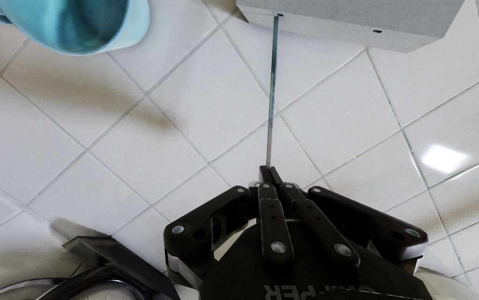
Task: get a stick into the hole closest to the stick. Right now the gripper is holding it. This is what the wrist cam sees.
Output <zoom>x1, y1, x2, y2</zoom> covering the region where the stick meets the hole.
<zoom>230, 0, 330, 100</zoom>
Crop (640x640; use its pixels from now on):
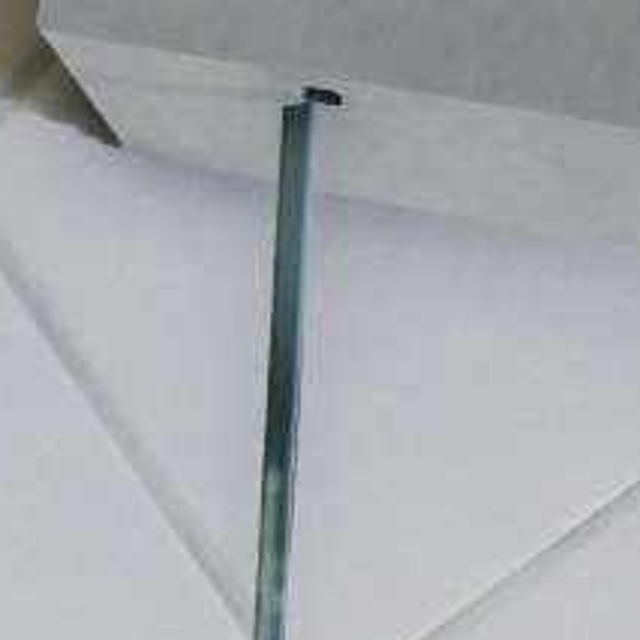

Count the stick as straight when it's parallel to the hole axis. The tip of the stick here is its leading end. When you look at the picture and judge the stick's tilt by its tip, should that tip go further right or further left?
The tip should go further right.

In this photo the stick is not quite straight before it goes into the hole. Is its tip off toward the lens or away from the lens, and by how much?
Away from the lens, 13°

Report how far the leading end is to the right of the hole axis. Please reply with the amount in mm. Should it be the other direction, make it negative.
-1.8

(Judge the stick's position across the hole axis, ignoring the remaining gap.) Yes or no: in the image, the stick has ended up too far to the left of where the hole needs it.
Yes

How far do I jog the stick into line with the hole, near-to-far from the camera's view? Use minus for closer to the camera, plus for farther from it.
-2.0 mm
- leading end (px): (299, 110)
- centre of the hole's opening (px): (318, 95)
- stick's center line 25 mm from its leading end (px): (287, 320)
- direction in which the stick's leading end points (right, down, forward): [0.03, -0.99, -0.12]
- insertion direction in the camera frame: [0.25, -0.90, -0.35]
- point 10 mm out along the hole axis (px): (292, 187)
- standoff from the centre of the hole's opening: 1.3 mm
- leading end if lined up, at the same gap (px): (314, 108)
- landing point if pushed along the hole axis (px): (302, 98)
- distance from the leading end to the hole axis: 2.7 mm
